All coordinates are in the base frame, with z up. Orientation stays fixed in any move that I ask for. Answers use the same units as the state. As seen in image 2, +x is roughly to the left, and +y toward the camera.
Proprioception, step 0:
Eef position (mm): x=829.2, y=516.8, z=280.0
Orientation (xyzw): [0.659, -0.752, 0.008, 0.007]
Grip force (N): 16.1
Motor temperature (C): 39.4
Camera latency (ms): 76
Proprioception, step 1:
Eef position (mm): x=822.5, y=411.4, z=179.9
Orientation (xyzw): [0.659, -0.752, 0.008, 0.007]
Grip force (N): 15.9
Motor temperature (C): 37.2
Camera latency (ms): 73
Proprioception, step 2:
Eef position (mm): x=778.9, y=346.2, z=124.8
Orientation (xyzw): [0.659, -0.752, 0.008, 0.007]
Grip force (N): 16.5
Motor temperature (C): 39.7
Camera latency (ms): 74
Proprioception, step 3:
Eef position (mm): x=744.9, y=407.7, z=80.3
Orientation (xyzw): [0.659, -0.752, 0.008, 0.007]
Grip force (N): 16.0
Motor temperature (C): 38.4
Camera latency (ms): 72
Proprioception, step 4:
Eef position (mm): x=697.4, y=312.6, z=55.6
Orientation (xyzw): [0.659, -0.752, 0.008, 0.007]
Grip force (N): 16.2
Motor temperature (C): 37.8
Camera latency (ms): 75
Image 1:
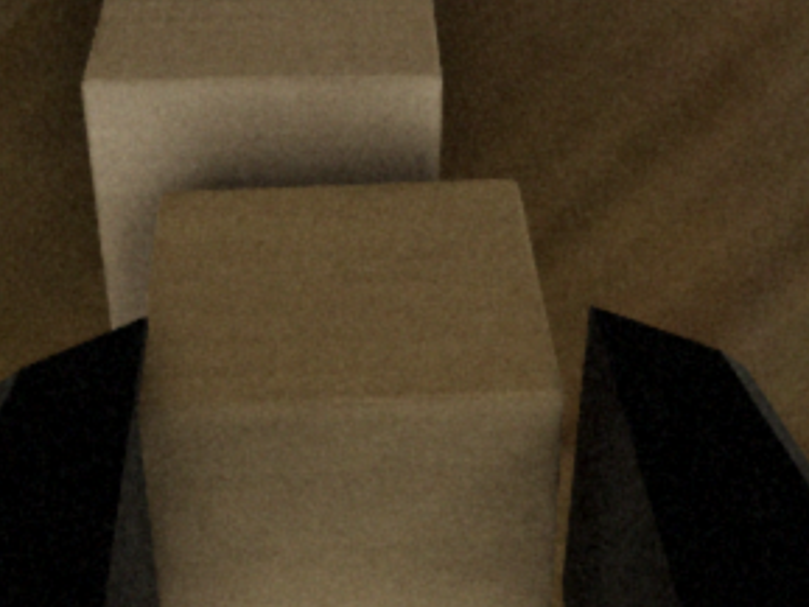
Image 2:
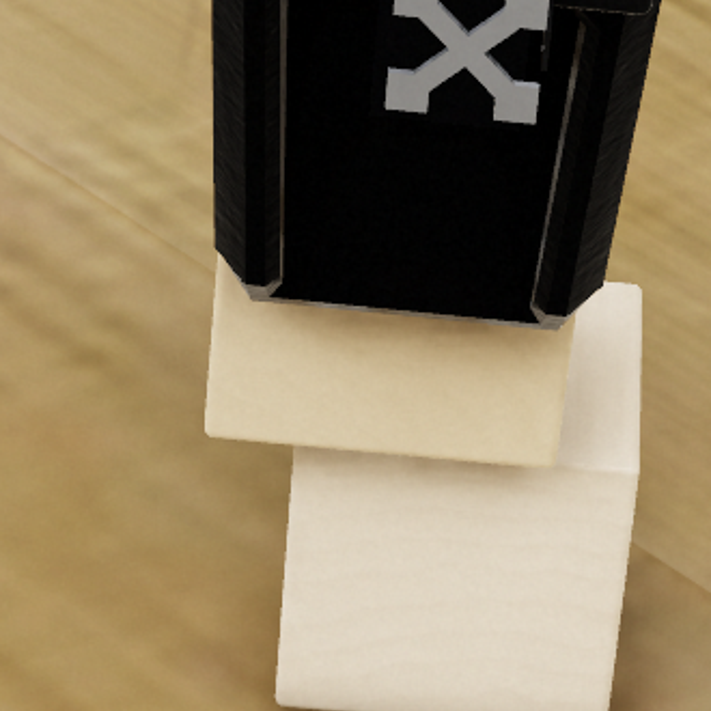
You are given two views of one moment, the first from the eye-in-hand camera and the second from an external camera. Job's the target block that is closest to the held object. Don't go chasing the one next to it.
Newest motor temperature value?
37.8 C
